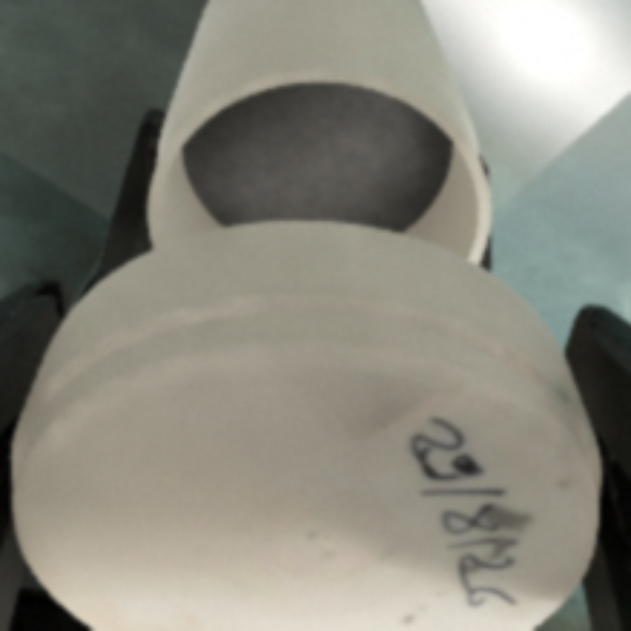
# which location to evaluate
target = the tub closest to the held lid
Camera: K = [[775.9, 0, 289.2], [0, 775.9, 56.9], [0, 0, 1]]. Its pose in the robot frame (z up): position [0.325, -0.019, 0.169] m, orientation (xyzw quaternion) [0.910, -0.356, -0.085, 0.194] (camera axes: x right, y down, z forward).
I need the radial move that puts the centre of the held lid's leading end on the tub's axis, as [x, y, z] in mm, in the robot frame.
[4.7, 1.7, 0.0]
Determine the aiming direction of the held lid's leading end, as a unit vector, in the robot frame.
[0.06, 0.05, -1.00]
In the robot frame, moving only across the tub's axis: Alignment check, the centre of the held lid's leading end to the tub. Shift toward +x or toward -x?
+x
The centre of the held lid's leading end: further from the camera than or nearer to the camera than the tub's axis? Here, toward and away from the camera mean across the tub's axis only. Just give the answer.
Further
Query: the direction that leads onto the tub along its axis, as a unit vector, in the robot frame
[0.00, 0.00, -1.00]
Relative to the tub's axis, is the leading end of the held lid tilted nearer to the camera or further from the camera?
Nearer
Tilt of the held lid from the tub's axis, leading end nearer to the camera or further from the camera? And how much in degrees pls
5 degrees nearer
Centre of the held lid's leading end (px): [304, 416]
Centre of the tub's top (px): [318, 224]
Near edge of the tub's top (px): [317, 68]
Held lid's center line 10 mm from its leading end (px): [303, 498]
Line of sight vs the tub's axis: 37 degrees
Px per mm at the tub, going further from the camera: 5.3
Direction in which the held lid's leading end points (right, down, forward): [0.03, -0.49, 0.87]
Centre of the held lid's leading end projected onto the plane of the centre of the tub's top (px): [304, 247]
